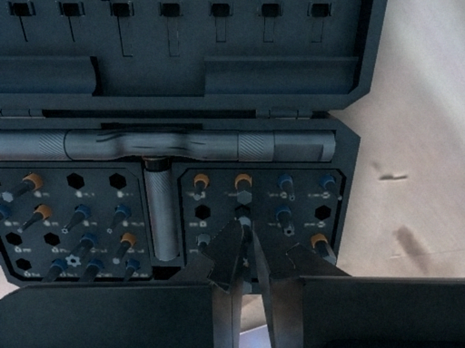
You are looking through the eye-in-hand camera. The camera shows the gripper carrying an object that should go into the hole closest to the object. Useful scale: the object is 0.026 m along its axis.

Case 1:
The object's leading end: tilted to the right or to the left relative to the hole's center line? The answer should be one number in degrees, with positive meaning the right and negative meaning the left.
-3

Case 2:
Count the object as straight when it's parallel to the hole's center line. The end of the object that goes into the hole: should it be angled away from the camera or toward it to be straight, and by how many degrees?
Toward the camera, 7°

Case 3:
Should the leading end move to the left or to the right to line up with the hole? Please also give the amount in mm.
0 mm

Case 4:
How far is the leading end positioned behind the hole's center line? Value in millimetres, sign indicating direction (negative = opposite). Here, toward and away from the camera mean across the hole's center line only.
+1

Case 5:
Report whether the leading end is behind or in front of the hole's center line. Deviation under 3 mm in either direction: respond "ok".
ok
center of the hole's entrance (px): [242, 212]
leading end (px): [241, 214]
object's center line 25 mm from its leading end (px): [246, 243]
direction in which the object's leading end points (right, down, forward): [-0.03, -0.27, 0.96]
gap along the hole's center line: 1 mm
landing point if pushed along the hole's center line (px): [241, 213]
